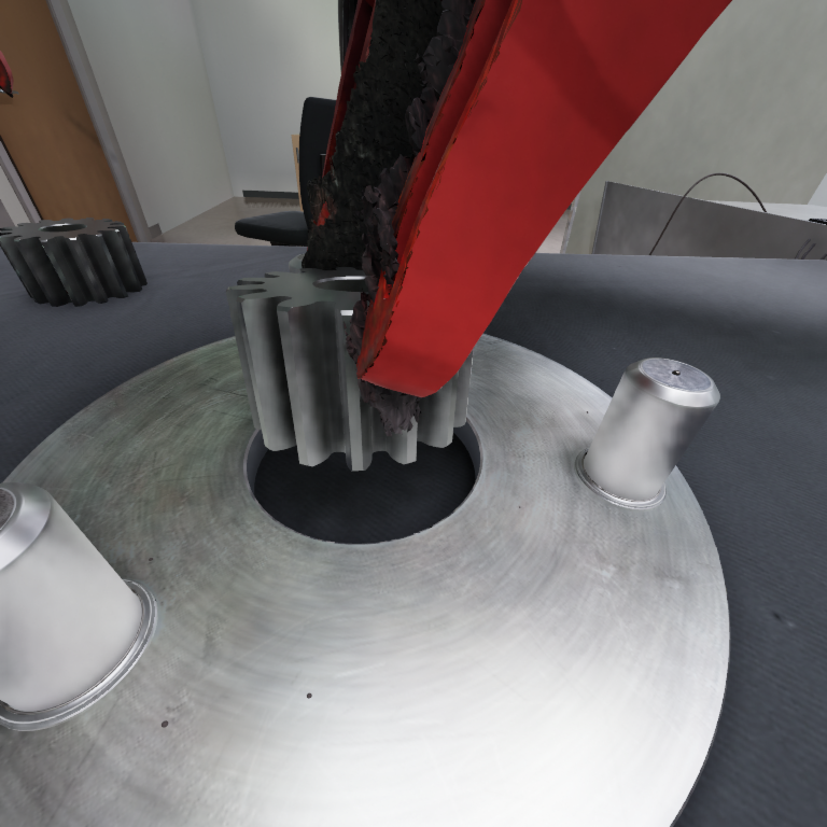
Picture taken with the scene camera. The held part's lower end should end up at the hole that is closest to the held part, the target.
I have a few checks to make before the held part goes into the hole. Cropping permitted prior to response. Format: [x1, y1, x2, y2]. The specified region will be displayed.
[110, 130, 610, 630]
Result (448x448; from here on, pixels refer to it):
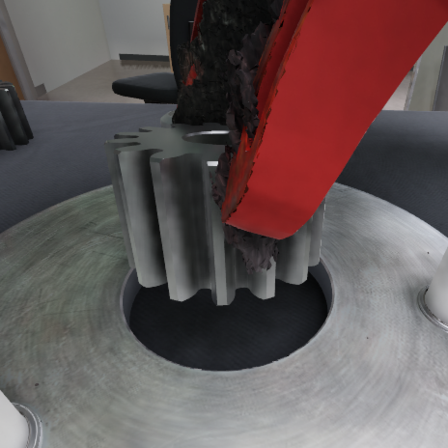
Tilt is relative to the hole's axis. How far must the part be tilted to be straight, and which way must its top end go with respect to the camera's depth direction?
9.0 degrees, top end toward the camera
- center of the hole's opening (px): [230, 279]
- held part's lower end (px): [227, 250]
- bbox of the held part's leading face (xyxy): [130, 216, 318, 307]
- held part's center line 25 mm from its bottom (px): [222, 138]
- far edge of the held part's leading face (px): [226, 216]
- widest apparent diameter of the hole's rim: 209 px
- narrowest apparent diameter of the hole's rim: 143 px
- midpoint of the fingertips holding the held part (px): [220, 194]
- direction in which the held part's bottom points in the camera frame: [-0.03, 0.88, 0.48]
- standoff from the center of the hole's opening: 9.2 mm
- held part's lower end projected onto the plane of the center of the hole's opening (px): [229, 279]
